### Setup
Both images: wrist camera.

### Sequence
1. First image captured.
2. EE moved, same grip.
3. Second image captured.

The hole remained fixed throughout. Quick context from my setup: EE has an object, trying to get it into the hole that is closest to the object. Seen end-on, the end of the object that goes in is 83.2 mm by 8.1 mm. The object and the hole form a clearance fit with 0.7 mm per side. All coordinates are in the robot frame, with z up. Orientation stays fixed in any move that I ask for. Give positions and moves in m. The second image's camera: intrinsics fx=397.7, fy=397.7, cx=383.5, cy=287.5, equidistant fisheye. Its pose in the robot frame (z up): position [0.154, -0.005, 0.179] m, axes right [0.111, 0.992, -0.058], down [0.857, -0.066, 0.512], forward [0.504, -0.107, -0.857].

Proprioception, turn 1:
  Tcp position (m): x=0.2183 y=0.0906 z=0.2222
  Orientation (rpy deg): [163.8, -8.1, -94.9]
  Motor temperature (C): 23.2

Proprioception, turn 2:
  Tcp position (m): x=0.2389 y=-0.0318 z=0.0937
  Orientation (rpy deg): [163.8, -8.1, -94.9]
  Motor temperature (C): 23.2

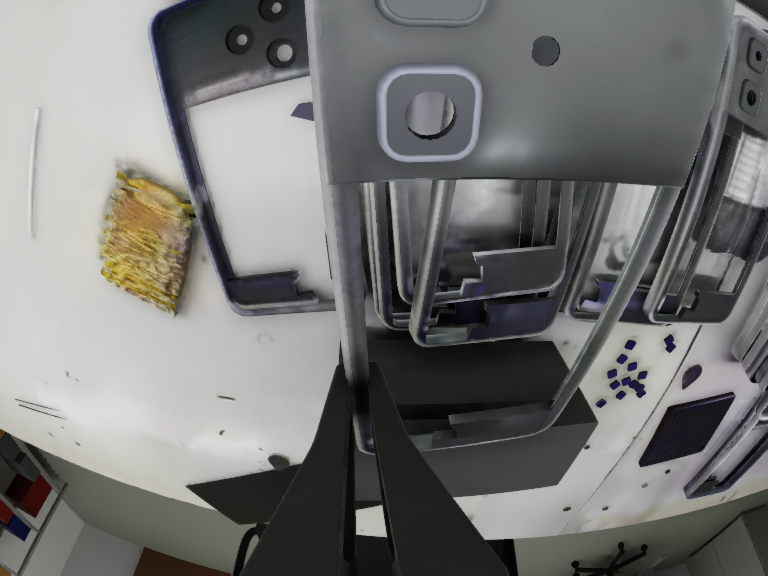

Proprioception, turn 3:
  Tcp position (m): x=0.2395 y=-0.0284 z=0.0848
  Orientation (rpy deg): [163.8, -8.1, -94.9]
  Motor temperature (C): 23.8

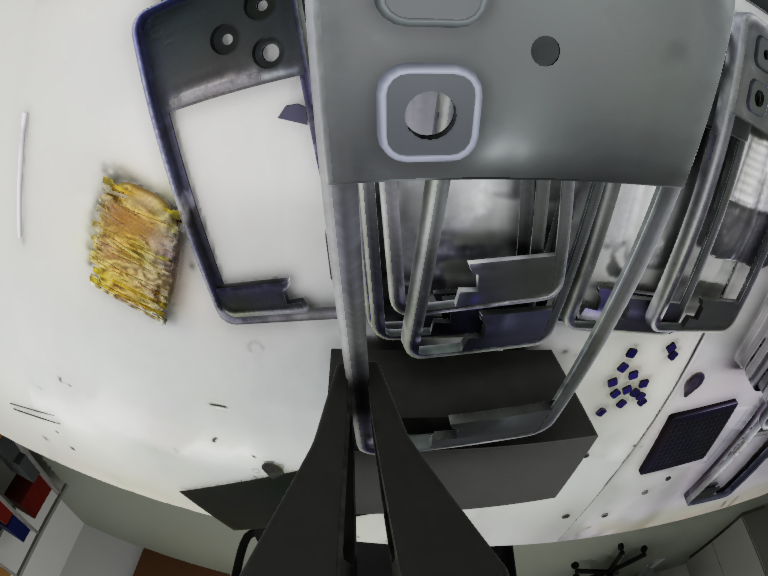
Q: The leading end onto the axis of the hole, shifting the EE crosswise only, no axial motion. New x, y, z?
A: x=0.2396 y=-0.0280 z=0.0721
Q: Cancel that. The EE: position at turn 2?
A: x=0.2389 y=-0.0318 z=0.0937
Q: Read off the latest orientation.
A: [163.8, -8.1, -94.9]
